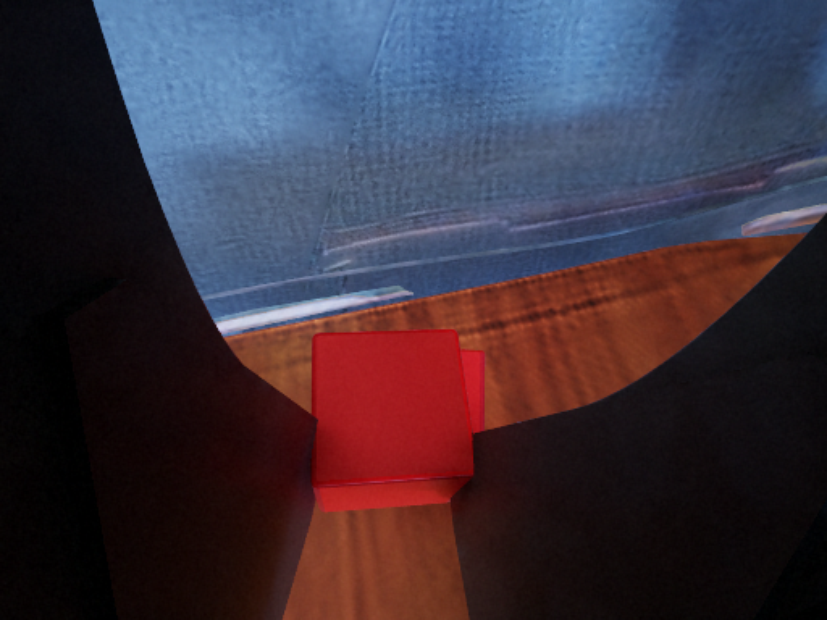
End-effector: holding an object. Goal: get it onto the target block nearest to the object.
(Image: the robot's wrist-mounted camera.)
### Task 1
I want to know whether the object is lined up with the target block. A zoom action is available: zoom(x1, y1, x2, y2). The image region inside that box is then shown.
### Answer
zoom(120, 150, 590, 620)
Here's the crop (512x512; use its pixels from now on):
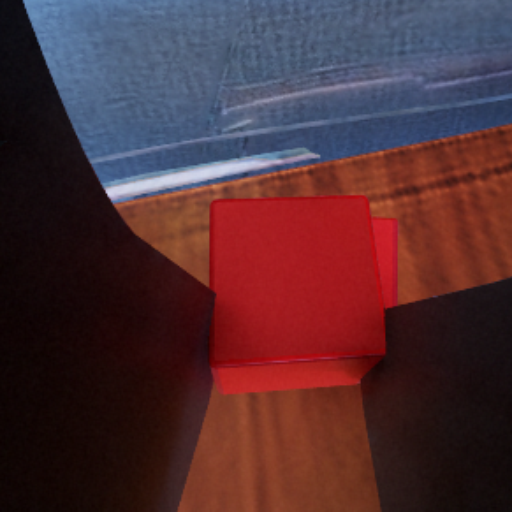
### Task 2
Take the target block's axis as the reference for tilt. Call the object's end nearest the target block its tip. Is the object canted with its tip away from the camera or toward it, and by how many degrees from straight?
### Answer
Tip away from the camera, 5°
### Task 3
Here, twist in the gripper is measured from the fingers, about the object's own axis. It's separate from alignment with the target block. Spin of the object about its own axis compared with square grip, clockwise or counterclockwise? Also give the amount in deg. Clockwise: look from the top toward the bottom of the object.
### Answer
9 degrees counterclockwise
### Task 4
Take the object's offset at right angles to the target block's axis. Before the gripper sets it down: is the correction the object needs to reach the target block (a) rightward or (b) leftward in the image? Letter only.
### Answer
a
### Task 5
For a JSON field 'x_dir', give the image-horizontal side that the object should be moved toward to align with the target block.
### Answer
right
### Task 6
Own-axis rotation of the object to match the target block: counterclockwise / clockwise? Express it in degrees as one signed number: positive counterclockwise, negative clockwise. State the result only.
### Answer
-10
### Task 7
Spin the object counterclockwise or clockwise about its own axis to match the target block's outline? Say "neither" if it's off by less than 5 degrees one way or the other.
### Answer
Clockwise
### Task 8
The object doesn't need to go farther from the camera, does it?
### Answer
Yes, it does.
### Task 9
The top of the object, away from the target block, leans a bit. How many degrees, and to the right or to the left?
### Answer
9° to the right
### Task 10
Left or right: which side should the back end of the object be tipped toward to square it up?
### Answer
Left
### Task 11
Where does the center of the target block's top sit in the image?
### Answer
(340, 264)
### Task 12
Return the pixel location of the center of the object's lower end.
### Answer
(286, 317)
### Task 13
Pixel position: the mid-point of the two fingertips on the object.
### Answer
(288, 327)
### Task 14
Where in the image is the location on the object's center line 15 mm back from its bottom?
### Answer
(290, 296)
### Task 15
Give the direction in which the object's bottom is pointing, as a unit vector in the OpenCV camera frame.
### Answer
[-0.11, 0.49, 0.86]
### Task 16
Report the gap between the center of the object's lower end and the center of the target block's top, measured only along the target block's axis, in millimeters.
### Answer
14.1
